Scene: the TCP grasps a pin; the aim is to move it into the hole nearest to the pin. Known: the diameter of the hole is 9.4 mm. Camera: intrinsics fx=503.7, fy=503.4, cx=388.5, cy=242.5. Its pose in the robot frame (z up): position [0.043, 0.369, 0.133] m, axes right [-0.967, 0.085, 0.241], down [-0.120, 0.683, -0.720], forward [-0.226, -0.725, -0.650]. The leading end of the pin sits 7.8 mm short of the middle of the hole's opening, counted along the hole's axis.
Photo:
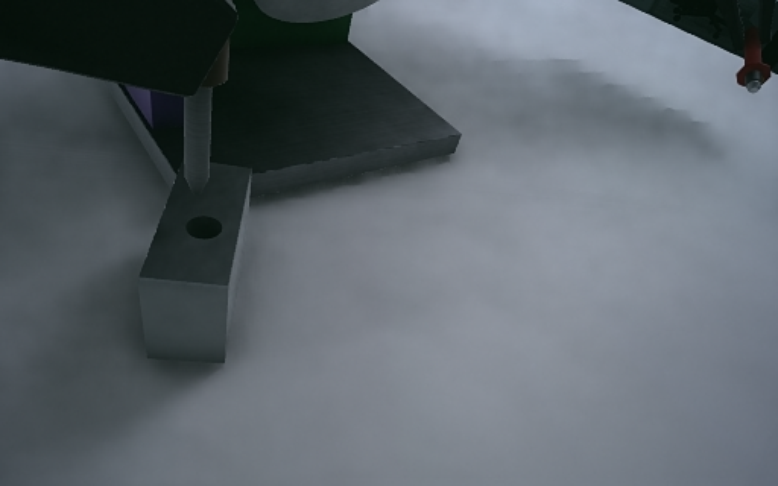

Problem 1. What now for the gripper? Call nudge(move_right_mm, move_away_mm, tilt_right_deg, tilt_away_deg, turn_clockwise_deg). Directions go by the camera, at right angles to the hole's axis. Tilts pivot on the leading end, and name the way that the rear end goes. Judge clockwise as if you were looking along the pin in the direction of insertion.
nudge(1.9, -4.8, -1, 1, 0)
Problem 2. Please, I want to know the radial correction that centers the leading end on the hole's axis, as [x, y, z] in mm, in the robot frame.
[-2.7, 4.4, 0.0]
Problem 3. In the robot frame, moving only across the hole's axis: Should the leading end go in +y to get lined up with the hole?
Yes
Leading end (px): (196, 193)
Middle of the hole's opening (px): (204, 227)
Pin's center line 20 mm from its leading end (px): (197, 130)
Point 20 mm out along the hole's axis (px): (204, 167)
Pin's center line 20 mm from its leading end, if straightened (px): (196, 129)
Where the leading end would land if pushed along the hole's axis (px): (197, 215)
